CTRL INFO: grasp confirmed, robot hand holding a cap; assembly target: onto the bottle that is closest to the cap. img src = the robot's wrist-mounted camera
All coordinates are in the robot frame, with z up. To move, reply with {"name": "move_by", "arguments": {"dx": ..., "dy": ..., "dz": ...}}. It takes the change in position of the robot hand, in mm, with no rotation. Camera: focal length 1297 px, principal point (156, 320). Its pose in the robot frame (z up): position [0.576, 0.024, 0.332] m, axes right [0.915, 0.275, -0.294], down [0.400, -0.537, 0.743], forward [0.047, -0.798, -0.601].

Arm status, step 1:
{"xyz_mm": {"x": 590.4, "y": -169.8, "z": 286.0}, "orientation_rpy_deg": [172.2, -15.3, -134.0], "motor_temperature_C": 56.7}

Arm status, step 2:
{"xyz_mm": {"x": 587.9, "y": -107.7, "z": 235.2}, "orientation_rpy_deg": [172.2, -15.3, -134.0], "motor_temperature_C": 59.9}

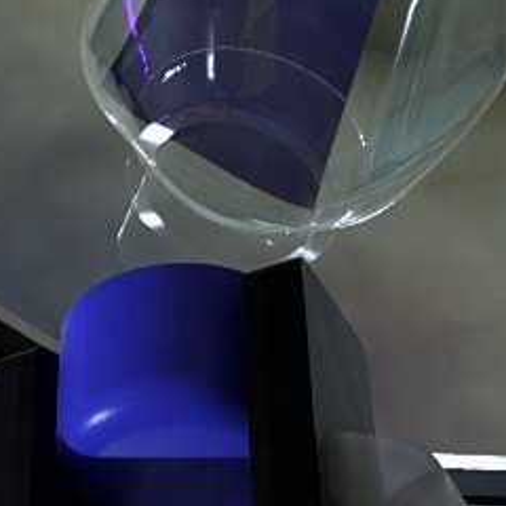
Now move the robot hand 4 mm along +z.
{"name": "move_by", "arguments": {"dx": 0.0, "dy": 0.0, "dz": 4.0}}
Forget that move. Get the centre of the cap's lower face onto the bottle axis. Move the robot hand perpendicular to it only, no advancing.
{"name": "move_by", "arguments": {"dx": -0.4, "dy": -4.3, "dz": 0.0}}
